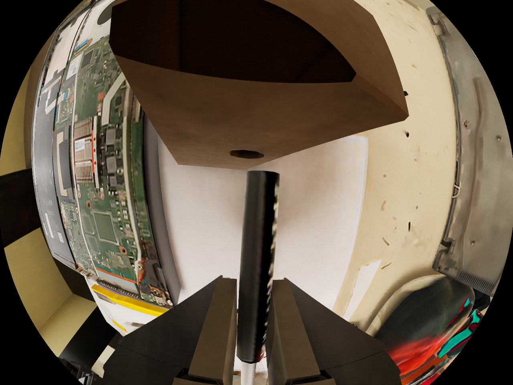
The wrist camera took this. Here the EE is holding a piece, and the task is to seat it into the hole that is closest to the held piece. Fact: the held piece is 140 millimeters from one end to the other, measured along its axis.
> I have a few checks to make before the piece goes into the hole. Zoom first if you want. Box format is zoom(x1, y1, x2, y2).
zoom(170, 100, 370, 300)
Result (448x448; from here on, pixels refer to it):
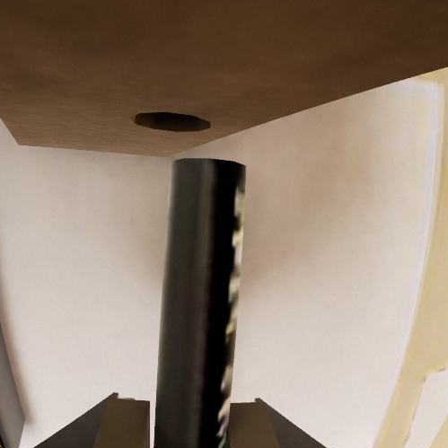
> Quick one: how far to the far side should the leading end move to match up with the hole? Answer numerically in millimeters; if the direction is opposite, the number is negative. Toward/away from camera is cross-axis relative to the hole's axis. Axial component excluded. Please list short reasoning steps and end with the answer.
Leading end at (209, 163), hole at (172, 122)
Gap along the axis ≈ 4.9 mm
Pushed straight in, it lands at (212, 124)
Its miss has a component of 0.6 px to the near side
Scale that way ≈ 1.63 px/mm
Offset = 0.6 / 1.63 = 0.4 mm
Answer: 0.4
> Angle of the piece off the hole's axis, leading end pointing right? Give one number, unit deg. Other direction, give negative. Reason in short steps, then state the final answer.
Leading end at (209, 163)
30 mm back along its center line: (195, 389)
If it were straight, that would be at (194, 390)
The difference has a component of 1.0 px right
At about 7.46 px/mm, that's 1.0 / 7.46 = 0.1 mm
Its rear end leans asin(0.1 / 30) = 0° that way
Answer: 0
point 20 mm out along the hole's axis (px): (162, 280)
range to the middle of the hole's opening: 5.1 cm
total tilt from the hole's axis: 1 degree
